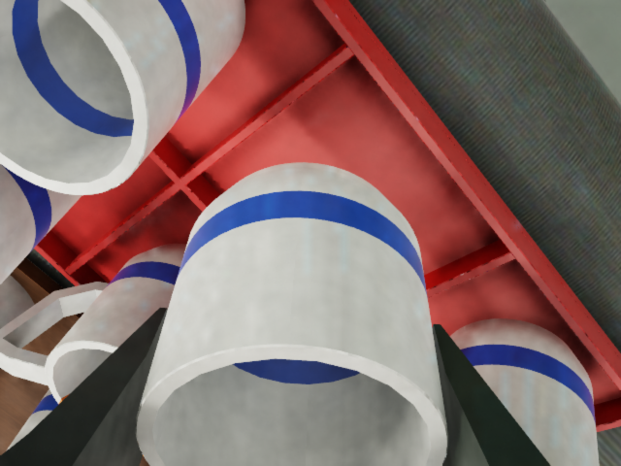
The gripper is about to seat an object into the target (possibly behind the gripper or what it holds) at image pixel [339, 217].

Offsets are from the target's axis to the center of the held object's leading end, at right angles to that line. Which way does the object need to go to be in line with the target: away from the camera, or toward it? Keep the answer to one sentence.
It needs to go away from the camera.
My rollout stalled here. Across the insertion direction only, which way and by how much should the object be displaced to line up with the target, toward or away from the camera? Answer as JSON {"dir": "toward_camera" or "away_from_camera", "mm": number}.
{"dir": "away_from_camera", "mm": 17.2}
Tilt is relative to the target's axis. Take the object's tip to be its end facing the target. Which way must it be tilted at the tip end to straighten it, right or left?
right
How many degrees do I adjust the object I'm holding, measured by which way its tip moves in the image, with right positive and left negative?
14°
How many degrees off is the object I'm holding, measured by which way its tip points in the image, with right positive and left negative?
-14°
